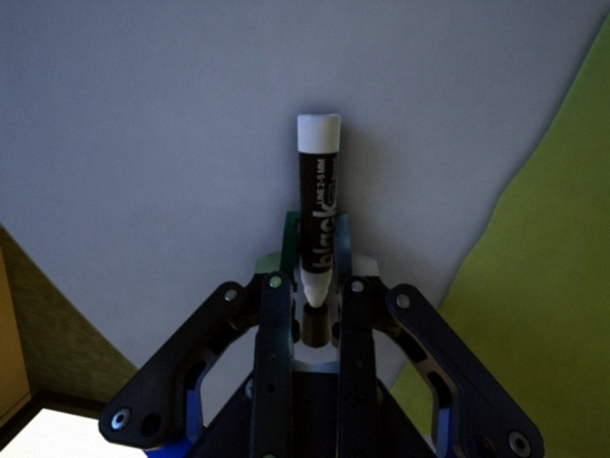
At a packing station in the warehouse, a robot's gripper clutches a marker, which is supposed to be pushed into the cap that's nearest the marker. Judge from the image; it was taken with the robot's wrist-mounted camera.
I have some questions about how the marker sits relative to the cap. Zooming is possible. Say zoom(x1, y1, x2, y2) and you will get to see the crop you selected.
zoom(270, 230, 370, 330)
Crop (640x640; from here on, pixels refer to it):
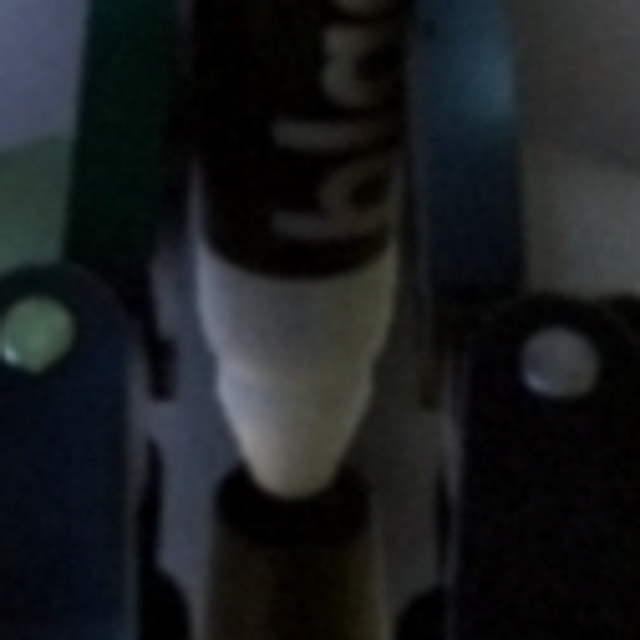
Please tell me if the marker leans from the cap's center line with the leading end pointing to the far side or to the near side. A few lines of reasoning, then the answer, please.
If it were straight, the marker would be seen about 53° from end-on
It's seen about 48° from end-on
Its rear end leans 53 - 48 = 5° to the near side, so its leading end points to the far side
=> Far side
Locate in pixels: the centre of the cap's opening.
(293, 501)
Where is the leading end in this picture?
(292, 467)
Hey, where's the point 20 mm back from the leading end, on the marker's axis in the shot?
(295, 299)
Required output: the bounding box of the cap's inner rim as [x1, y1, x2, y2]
[218, 454, 368, 551]
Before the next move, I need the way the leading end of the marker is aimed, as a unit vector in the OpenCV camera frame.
[0.01, 0.90, 0.43]
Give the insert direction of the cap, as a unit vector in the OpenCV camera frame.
[0.01, 0.93, 0.36]
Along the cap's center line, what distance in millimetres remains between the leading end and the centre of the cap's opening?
2.7 mm
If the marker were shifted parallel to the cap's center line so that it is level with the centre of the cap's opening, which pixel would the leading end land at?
(292, 490)
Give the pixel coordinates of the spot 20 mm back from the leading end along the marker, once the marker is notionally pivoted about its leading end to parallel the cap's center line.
(294, 290)
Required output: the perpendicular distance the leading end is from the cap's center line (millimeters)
1.6
